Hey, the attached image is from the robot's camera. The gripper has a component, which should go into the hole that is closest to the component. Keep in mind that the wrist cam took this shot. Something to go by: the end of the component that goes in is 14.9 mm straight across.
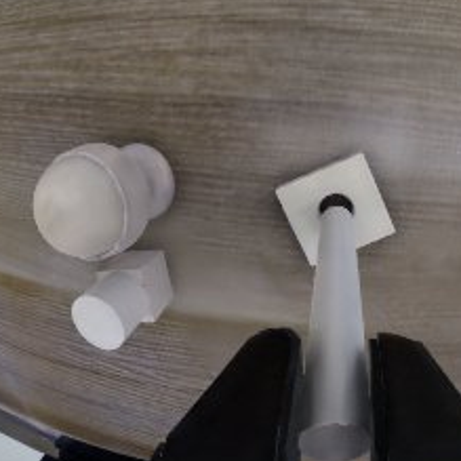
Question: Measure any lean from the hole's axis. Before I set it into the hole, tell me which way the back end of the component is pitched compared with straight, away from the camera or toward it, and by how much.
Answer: Away from the camera by 5°

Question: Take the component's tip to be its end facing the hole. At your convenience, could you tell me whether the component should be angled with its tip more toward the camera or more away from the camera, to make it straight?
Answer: Away

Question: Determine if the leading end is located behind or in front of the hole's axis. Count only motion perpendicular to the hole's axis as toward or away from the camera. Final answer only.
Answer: Behind

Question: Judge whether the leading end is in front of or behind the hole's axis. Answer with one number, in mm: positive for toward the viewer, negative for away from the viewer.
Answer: -2.2

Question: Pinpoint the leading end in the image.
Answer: (336, 221)

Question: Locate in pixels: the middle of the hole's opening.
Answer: (336, 211)

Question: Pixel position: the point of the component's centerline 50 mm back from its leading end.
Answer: (338, 275)

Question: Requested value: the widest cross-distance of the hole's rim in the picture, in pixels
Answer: 36 px

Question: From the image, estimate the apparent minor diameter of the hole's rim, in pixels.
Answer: 34 px

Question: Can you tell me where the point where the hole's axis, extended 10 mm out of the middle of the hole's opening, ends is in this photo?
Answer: (336, 217)

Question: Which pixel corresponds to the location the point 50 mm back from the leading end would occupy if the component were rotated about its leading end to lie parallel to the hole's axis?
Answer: (340, 263)
